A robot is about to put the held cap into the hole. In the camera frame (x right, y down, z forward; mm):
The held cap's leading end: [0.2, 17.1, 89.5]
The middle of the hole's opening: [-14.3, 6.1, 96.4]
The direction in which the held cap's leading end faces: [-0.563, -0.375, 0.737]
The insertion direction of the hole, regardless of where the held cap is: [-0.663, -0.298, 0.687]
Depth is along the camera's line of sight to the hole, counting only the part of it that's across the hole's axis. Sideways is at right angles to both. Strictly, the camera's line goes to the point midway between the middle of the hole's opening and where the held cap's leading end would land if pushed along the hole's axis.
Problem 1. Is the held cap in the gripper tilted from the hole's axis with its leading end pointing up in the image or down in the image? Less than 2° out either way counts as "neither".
Up
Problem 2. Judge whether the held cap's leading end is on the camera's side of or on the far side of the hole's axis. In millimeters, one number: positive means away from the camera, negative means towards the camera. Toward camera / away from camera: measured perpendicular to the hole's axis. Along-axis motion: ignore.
+7.8
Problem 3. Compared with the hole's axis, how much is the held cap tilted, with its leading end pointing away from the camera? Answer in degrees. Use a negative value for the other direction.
+3
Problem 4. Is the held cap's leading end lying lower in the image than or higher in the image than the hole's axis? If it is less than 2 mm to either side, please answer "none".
Lower
